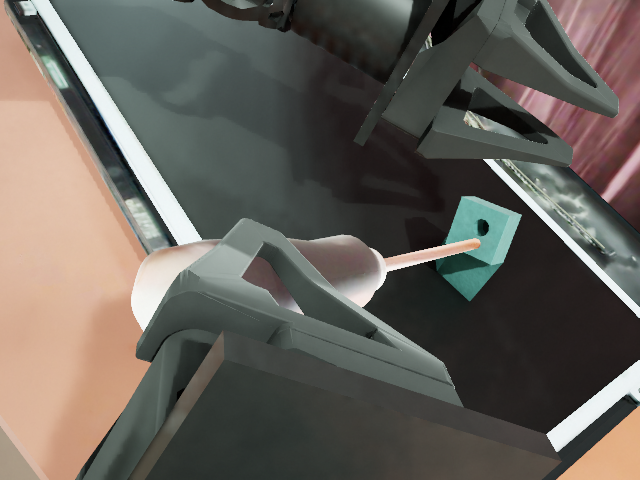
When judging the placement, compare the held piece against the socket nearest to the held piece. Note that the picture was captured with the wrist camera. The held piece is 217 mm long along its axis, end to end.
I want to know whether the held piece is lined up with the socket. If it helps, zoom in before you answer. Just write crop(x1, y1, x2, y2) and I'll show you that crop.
crop(420, 210, 520, 310)
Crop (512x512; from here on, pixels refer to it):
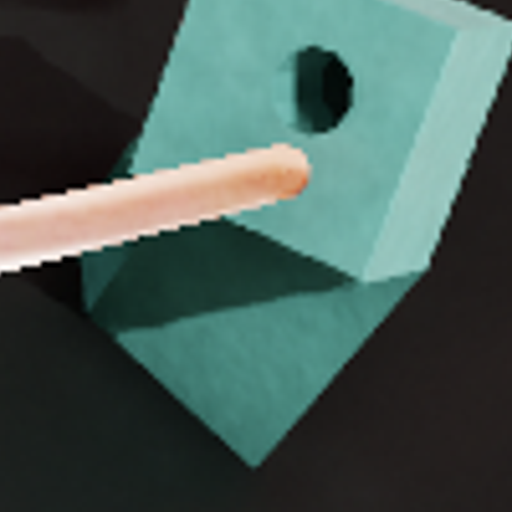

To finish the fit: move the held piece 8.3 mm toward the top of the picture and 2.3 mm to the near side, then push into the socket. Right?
Yes. It's already straight, so go ahead.

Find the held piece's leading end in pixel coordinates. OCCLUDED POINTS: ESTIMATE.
(284, 171)

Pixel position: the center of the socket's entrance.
(312, 91)

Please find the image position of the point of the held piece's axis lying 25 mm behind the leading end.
(184, 188)

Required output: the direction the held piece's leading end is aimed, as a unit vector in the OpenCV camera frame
[0.61, -0.06, 0.79]

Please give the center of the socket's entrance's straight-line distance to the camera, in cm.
34.3 cm

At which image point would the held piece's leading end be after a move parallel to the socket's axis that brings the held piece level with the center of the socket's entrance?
(302, 169)

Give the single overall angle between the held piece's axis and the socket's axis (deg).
0.9
